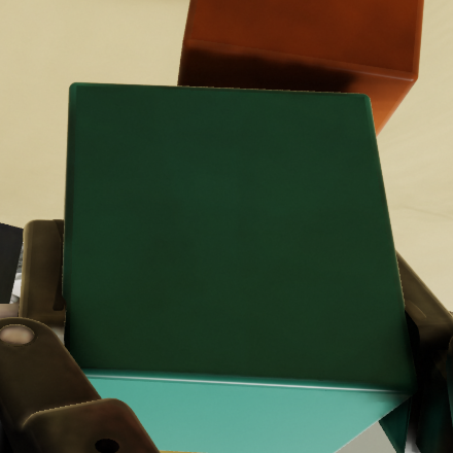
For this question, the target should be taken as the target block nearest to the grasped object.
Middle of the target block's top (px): [280, 106]
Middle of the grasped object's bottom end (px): [198, 154]
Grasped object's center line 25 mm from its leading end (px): [203, 278]
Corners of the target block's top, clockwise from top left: [181, 43], [423, 80], [364, 160], [169, 127]
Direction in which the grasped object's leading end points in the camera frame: [0.06, -0.87, 0.50]
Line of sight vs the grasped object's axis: 61°
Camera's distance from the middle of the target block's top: 17.9 cm
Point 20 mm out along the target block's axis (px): [266, 207]
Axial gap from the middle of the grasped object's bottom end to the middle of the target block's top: 10.6 mm
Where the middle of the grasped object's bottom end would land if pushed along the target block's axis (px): [206, 104]

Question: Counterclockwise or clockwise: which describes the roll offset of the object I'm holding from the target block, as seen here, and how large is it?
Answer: Clockwise, 3°.

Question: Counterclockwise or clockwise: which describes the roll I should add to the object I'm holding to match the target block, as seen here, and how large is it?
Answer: Counterclockwise, 3°.

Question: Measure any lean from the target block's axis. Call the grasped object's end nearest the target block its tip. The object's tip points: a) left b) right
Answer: a

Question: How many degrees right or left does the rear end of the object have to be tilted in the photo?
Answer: 11° left.

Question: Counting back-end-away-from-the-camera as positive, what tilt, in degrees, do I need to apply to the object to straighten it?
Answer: 9 degrees

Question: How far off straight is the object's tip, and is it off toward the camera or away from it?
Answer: 9°, away from the camera

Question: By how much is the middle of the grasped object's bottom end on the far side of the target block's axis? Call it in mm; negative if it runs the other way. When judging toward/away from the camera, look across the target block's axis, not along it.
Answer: +3.6

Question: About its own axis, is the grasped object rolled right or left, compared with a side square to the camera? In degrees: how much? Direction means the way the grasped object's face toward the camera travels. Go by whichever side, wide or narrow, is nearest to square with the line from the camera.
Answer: 10° right
